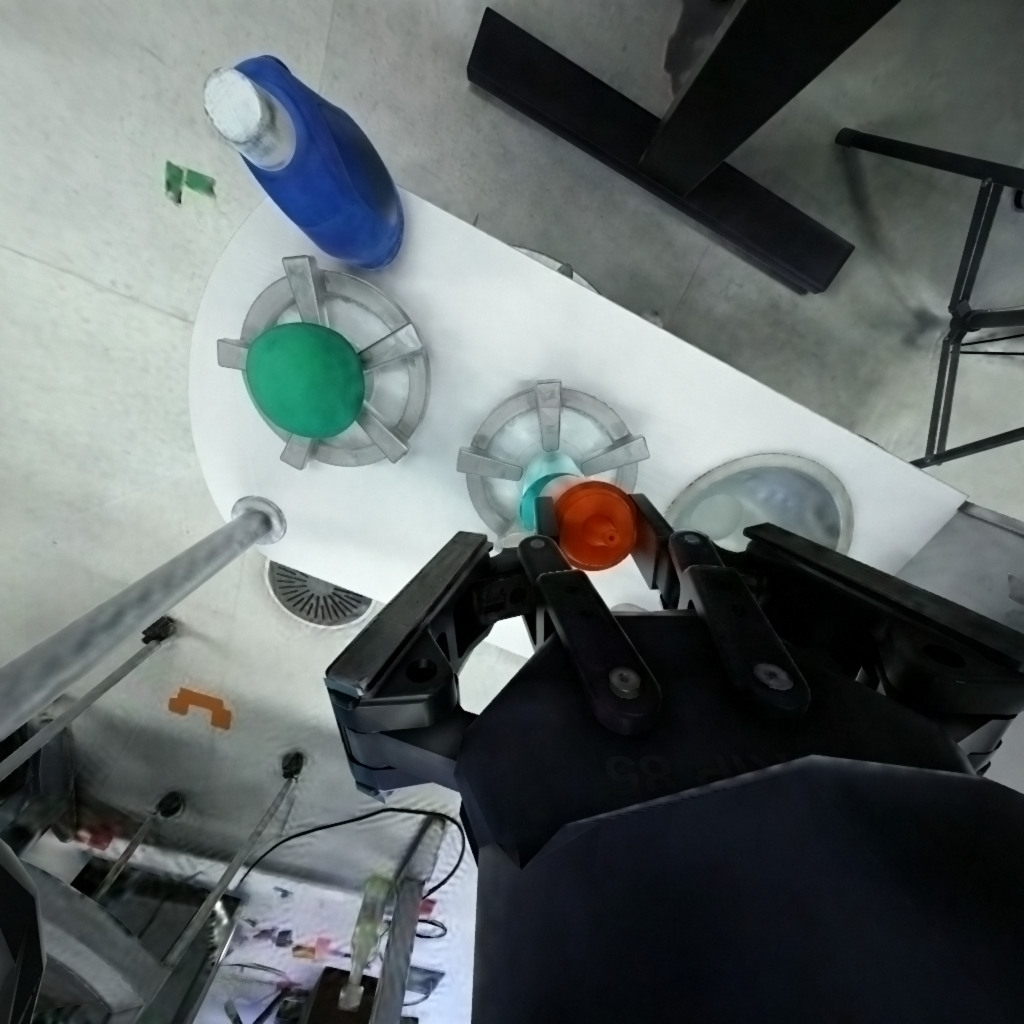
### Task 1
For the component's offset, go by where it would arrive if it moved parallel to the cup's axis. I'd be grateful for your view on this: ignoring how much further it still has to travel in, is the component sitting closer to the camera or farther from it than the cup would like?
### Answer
closer
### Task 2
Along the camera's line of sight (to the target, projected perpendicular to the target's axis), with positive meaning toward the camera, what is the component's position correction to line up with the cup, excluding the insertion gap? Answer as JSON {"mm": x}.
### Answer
{"mm": -4.8}
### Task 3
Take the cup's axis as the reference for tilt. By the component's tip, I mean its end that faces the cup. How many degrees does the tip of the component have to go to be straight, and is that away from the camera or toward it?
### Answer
13°, toward the camera
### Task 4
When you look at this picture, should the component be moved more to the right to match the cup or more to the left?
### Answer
left
